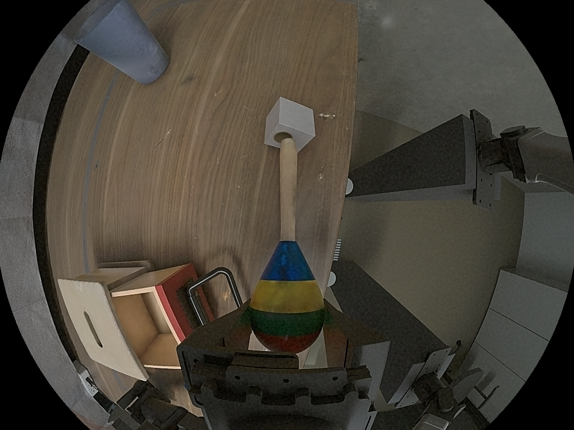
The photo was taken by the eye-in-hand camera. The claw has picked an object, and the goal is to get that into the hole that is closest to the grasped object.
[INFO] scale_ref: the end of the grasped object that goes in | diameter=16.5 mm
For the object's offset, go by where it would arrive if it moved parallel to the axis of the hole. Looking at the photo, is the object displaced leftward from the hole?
No
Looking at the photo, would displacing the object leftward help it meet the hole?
Yes
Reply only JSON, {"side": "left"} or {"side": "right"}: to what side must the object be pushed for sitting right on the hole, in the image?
{"side": "left"}
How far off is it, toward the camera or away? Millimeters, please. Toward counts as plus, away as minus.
+3.6 mm
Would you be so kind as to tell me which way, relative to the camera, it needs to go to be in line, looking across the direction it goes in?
Away from the camera
